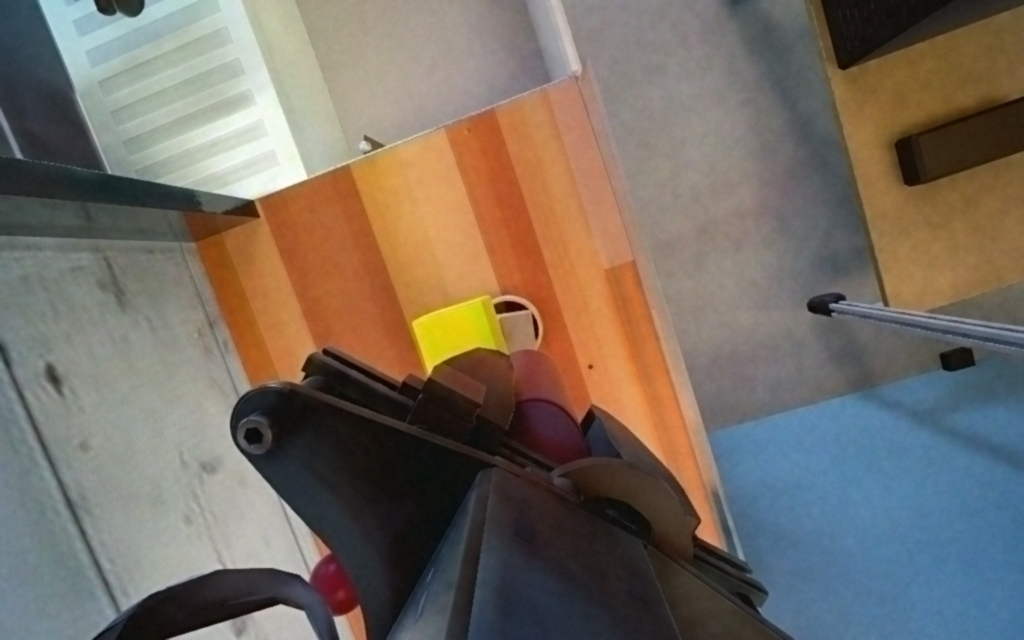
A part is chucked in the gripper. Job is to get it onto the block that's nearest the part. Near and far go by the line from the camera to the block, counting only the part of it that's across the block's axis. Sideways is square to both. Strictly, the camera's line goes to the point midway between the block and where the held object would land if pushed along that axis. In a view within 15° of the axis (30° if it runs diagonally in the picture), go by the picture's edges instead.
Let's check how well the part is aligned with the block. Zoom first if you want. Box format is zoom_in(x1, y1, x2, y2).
zoom_in(370, 160, 720, 510)
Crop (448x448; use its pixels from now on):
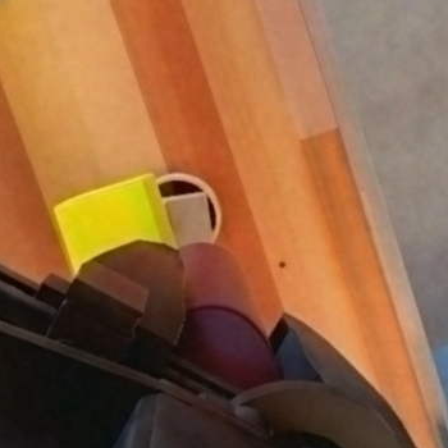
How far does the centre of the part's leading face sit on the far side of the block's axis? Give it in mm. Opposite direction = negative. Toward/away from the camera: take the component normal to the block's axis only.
-10
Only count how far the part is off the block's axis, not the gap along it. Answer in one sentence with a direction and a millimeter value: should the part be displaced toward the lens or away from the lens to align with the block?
It should be displaced 10 mm away from the lens.
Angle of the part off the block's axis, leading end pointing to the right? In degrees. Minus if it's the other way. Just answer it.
-3.1
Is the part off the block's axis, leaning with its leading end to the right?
No
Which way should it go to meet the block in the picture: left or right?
Left
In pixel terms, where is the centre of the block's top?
(127, 287)
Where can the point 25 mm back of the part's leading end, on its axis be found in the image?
(202, 313)
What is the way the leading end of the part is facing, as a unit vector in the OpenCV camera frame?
[0.02, -0.13, 0.99]
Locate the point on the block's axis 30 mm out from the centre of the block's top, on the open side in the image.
(107, 318)
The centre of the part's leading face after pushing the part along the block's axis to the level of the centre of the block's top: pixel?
(201, 284)
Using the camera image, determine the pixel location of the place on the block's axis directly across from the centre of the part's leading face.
(125, 289)
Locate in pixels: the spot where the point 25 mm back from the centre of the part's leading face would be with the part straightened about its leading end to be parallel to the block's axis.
(197, 312)
